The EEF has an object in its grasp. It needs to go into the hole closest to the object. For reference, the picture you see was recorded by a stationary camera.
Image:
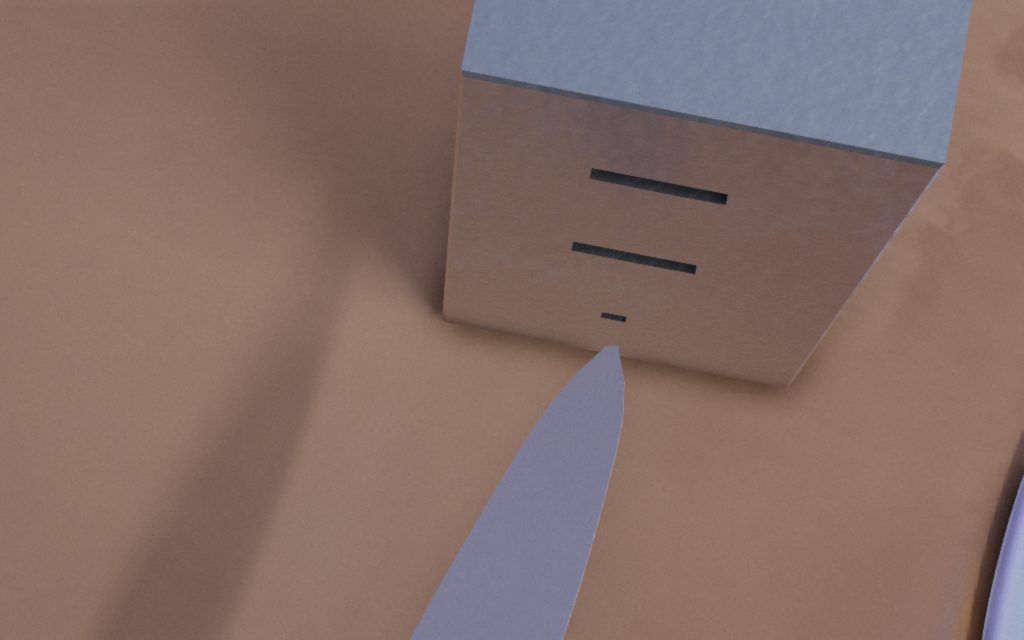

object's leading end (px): (614, 345)
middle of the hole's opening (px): (634, 258)
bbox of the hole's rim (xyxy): [571, 241, 698, 274]
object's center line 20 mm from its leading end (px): (561, 472)
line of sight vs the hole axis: 76.3 degrees
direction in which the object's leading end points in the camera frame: [0.39, -0.89, 0.25]
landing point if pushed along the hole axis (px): (634, 241)
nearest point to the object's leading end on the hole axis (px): (615, 360)

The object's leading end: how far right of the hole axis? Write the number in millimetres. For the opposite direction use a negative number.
-0.5

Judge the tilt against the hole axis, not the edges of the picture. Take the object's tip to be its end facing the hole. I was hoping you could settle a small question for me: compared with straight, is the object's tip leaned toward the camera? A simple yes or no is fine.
No

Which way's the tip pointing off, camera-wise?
Away from the camera.

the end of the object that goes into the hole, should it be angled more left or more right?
left

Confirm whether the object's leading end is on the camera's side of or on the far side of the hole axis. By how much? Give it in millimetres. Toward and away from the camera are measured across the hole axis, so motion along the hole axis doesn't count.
10.0 mm to the camera's side

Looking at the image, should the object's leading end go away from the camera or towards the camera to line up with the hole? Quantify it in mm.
10.0 mm away

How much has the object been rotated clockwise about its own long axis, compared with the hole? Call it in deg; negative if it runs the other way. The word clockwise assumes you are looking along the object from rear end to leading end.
-9.4
